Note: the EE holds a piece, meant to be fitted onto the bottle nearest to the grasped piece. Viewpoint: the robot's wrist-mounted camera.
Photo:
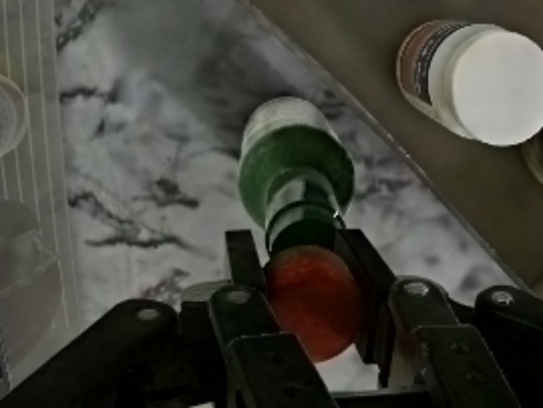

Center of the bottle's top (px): [309, 256]
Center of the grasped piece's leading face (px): [302, 291]
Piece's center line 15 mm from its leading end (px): [314, 320]
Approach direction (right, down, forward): [0.10, -0.35, 0.93]
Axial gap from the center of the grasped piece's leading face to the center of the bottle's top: 2.03 cm
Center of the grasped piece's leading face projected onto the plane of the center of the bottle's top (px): [298, 261]
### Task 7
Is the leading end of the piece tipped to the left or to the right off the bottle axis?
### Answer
Left
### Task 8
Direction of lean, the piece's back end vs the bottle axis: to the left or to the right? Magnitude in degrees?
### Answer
Right, 8°
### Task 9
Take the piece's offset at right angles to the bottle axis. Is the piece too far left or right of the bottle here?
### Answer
left
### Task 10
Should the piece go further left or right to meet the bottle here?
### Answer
right
